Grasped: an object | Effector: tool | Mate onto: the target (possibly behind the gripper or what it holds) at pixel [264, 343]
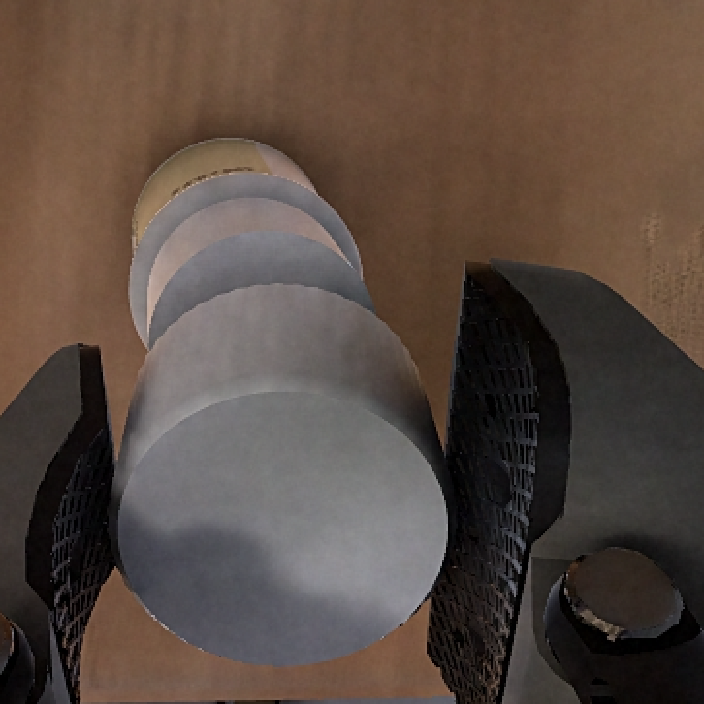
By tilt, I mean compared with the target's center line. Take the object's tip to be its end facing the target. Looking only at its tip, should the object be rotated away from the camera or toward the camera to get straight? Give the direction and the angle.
Away from the camera, 5°
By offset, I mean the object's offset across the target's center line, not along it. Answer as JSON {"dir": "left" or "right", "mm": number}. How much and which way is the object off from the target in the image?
{"dir": "left", "mm": 1.3}
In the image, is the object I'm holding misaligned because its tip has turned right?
Yes
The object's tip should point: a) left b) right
a
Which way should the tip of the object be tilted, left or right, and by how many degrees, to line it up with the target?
Left, 7 degrees
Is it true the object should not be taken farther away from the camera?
Yes
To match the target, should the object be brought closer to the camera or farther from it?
Closer
